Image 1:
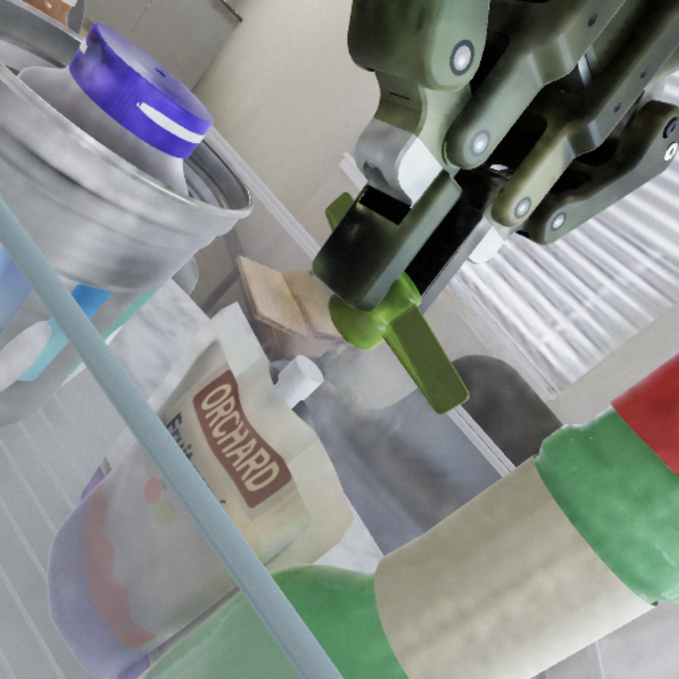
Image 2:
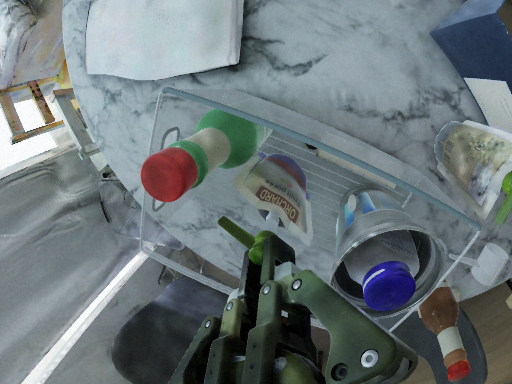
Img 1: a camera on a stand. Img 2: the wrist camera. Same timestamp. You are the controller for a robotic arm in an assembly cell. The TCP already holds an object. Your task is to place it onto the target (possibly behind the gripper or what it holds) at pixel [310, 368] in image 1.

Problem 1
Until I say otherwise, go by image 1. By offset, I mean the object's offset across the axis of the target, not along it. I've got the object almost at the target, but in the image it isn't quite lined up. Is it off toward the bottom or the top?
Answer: top
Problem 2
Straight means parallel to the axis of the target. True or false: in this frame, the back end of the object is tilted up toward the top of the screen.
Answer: False
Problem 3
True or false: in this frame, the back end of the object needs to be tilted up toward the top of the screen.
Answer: True
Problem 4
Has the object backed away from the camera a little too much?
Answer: Yes
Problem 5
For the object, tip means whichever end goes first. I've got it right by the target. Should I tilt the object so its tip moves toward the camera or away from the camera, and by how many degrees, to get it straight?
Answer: Tip toward the camera, 5°
